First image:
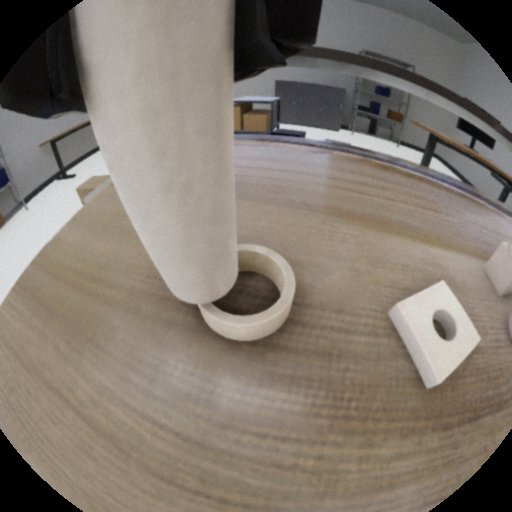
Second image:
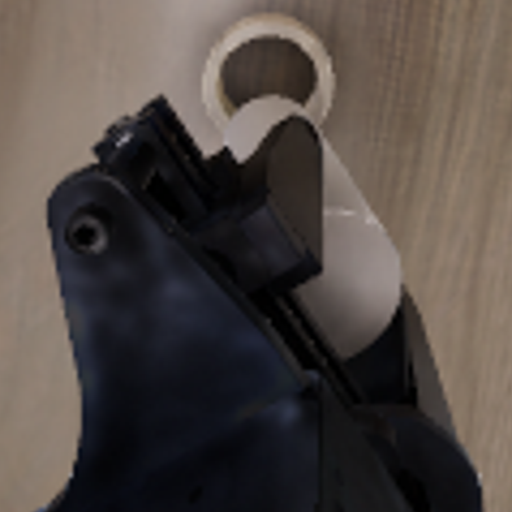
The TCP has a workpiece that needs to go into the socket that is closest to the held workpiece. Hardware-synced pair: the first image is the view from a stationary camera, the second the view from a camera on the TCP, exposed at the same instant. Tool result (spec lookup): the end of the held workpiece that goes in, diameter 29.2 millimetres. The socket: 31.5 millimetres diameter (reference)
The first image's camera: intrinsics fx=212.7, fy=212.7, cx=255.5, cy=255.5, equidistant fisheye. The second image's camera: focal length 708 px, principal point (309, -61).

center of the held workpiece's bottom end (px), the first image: (201, 270)
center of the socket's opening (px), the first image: (243, 278)
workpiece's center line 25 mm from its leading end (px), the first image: (188, 225)
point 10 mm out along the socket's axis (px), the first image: (242, 261)
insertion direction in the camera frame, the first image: [0.00, 0.69, 0.72]
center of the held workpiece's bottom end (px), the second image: (270, 142)
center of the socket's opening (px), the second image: (268, 86)
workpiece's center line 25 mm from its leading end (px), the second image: (280, 169)
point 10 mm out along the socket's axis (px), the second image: (267, 96)
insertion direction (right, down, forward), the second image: [-0.04, -0.07, 1.00]
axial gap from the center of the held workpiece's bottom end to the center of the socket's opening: 0.30 cm
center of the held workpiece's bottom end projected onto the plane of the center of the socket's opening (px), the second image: (270, 139)
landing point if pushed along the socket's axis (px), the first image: (202, 275)
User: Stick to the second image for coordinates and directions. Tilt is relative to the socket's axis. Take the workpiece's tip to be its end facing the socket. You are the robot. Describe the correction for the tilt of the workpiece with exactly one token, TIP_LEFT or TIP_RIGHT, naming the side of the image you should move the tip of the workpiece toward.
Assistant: TIP_RIGHT
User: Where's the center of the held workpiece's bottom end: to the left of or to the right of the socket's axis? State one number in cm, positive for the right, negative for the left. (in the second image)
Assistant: 0.13
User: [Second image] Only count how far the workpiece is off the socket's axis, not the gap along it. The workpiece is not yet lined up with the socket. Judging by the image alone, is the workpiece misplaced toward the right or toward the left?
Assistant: Toward the right
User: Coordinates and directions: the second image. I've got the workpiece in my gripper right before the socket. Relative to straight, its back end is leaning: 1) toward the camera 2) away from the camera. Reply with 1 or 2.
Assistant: 1
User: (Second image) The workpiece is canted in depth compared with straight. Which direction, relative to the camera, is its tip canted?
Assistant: Away from the camera
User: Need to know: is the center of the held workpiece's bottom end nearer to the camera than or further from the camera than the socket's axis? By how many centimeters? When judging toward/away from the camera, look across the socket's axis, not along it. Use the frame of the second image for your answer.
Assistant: further, 1.67 cm
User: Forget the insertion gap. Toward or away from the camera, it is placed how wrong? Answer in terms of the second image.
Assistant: Too far away from the camera
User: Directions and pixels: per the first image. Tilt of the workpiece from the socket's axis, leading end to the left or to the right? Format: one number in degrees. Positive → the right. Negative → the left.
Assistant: 0
